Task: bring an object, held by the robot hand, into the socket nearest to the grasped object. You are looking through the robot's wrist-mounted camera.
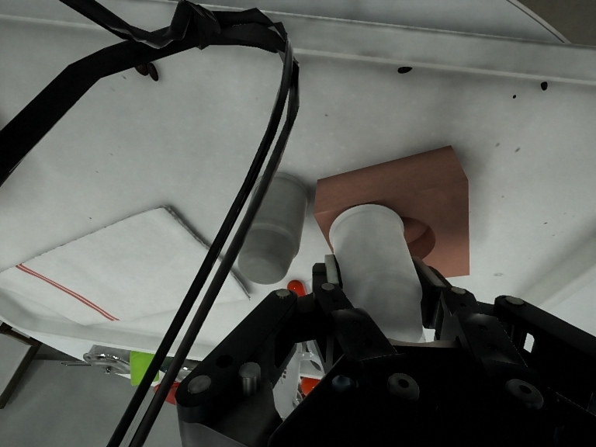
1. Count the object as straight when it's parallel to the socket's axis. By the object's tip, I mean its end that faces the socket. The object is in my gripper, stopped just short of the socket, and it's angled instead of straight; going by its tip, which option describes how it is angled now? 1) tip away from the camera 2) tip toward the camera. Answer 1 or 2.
1
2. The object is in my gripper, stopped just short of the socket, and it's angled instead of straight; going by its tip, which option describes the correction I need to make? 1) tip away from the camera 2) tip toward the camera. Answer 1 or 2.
2
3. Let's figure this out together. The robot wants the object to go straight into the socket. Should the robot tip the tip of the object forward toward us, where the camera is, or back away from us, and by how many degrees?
Forward toward us, 6 degrees.
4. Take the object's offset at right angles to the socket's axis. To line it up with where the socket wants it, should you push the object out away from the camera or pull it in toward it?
Push out
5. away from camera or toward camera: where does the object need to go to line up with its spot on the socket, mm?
away from camera, 17.4 mm
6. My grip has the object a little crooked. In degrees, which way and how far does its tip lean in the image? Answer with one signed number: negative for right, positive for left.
6°
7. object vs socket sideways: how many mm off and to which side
16.9 mm, left
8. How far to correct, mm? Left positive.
-16.9 mm
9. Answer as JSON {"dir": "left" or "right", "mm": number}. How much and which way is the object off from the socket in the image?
{"dir": "left", "mm": 16.9}
